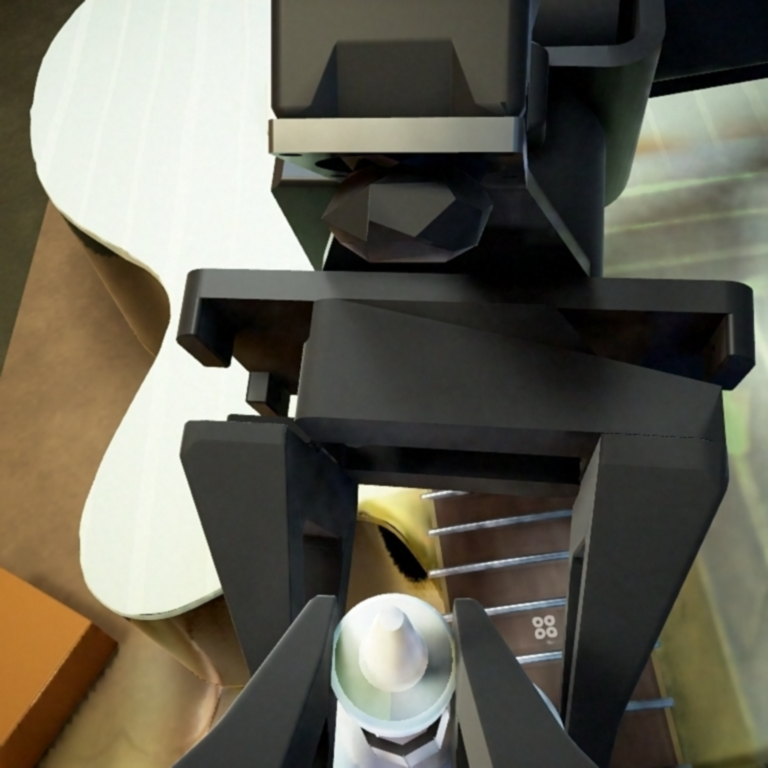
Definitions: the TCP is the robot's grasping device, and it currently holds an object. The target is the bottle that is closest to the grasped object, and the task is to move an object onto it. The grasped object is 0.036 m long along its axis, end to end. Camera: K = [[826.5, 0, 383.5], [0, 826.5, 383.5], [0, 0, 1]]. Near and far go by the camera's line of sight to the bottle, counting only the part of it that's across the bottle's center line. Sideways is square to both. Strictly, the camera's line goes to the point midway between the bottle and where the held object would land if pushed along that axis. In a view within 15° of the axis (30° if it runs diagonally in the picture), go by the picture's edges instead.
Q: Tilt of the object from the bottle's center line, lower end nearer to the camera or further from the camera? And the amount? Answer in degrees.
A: 9° further
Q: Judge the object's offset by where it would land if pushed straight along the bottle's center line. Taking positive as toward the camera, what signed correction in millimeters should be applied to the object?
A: +3.5 mm
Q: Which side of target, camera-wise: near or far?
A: Far.
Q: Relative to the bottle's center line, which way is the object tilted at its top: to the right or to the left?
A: Right
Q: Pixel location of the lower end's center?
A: (394, 671)
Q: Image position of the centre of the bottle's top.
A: (399, 706)
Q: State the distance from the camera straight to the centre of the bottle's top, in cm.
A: 12.0 cm
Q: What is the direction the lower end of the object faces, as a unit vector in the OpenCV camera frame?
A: [0.02, 0.45, 0.89]
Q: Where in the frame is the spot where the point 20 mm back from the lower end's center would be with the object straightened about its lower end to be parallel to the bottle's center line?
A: (374, 621)
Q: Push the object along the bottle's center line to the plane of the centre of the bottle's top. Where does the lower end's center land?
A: (397, 679)
